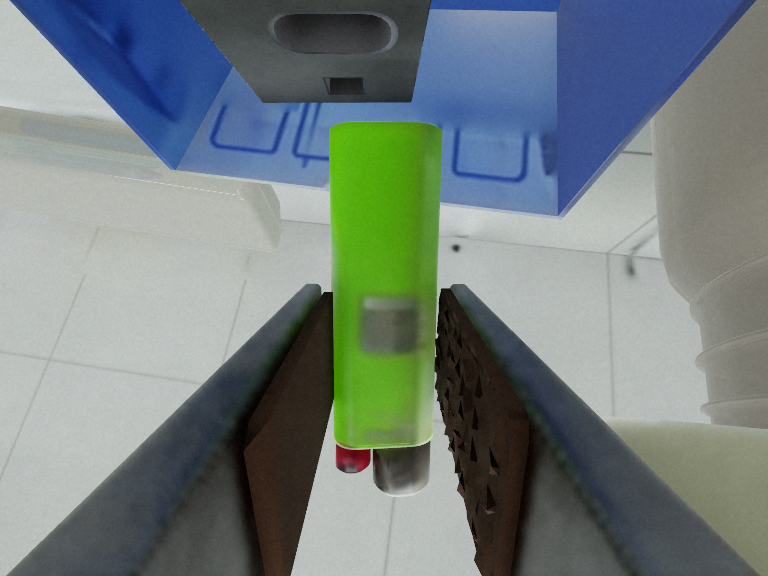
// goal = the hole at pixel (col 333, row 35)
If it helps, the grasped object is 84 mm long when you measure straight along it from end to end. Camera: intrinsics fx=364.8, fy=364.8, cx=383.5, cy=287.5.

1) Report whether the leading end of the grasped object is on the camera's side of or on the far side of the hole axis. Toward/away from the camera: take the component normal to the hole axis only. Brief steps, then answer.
Leading end at (385, 126), hole at (333, 35)
Gap along the axis ≈ 21.5 mm
Pushed straight in, it lands at (385, 23)
Its miss has a component of 13.6 px towards the camera
Scale that way ≈ 2.7 px/mm
Offset = 13.6 / 2.7 = 5.0 mm
Answer: camera's side
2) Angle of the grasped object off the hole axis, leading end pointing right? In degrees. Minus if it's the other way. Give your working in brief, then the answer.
Leading end at (385, 126)
50 mm back along its center line: (385, 345)
If it were straight, that would be at (386, 346)
The difference has a component of 1.1 px left
At about 4.21 px/mm, that's 1.1 / 4.21 = 0.3 mm
Its rear end leans asin(0.3 / 50) = 0° that way
Answer: 0
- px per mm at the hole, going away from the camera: 2.6
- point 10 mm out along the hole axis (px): (334, 81)
